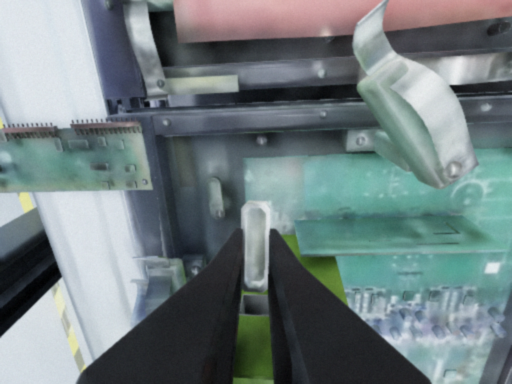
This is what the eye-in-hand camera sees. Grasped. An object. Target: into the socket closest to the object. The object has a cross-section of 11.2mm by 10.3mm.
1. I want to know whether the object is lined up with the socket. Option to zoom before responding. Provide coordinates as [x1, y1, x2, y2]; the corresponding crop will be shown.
[190, 190, 360, 360]
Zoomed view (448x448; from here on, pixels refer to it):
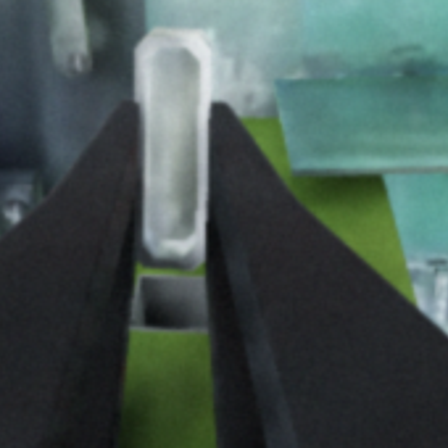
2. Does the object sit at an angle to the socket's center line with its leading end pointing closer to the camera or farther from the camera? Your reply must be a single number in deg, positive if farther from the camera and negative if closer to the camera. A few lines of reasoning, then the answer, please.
If it were straight, the object would be seen about 50° from end-on
It's seen about 65° from end-on
Its back end leans 65 - 50 = 15° farther from the camera, so its leading end points closer to the camera
Answer: -15
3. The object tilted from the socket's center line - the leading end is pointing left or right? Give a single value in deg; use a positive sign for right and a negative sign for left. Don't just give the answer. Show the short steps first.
Leading end at (171,254)
30 mm back along its center line: (175,68)
If it were straight, that would be at (161,86)
The difference has a component of 15.5 px right
At about 6.72 px/mm, that's 15.5 / 6.72 = 2.3 mm
Its back end leans asin(2.3 / 30) = 4° that way, so its leading end points left
Answer: -4
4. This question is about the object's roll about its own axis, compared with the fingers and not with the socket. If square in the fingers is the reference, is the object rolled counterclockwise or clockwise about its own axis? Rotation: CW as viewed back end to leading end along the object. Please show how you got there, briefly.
Across its leading end, its midline runs from (138,252) to (204,256)
Square in the fingers, that would run from (138,254) to (204,255)
So it's rolled about 5° clockwise
Answer: Clockwise
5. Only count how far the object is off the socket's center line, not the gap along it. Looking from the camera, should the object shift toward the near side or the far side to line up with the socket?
Far side
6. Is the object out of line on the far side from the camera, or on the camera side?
On the camera side, 2.7 mm.
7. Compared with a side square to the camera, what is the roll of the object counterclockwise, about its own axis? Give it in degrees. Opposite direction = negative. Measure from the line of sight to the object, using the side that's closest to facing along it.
-5
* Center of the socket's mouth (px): (173,302)
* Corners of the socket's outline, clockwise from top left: (141,276), (212,279), (208,330), (131,327)
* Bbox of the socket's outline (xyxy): [131, 276, 212, 330]
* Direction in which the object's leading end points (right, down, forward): [-0.02, 0.99, 0.11]
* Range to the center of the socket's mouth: 13.5 cm
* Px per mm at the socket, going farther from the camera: 4.4
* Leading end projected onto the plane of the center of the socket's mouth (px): (174,314)
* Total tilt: 16°
